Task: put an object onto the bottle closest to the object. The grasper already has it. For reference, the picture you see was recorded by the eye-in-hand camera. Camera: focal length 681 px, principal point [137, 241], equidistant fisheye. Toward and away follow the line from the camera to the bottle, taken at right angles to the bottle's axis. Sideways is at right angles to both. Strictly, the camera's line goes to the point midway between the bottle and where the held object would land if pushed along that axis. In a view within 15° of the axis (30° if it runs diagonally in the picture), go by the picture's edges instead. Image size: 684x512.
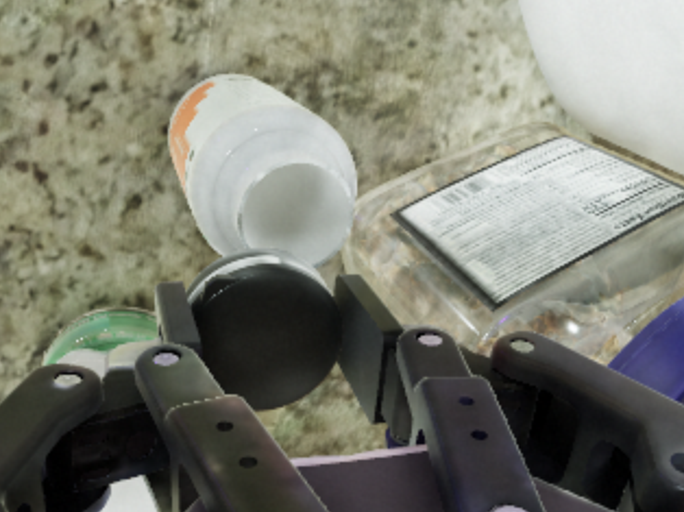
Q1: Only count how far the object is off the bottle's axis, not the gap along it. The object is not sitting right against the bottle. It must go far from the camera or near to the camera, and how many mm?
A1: Near to the camera, by 14.2 mm.

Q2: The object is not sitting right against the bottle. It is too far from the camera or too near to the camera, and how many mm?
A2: Too far from the camera, by 14.2 mm.

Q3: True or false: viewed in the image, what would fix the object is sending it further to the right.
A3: True

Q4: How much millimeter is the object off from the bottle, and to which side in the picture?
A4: 22.5 mm to the left
